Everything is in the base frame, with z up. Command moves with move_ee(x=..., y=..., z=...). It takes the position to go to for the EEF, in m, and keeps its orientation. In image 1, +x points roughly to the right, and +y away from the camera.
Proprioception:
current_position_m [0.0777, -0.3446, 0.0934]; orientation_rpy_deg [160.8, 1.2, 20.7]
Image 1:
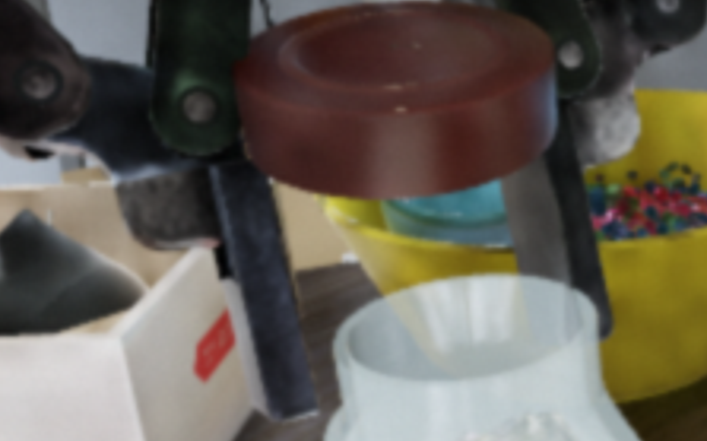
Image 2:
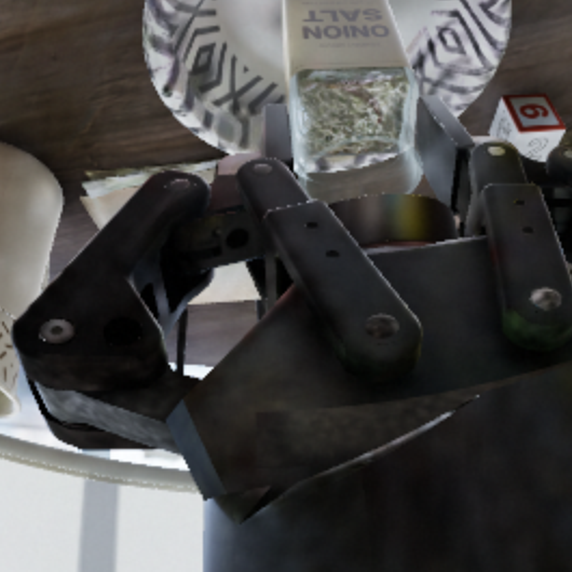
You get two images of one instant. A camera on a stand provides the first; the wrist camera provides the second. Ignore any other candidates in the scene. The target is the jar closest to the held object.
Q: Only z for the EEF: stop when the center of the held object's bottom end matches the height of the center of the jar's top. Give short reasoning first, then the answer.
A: Now at [0.0777, -0.3446, 0.0934]
Move by [0.0000, 0.0000, -0.0278]
x: 0.0777 + 0.0000 = 0.0777
y: -0.3446 + 0.0000 = -0.3446
z: 0.0934 - 0.0278 = 0.0656
Answer: move_ee(x=0.0777, y=-0.3446, z=0.0656)
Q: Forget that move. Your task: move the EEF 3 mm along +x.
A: move_ee(x=0.0807, y=-0.3446, z=0.0934)
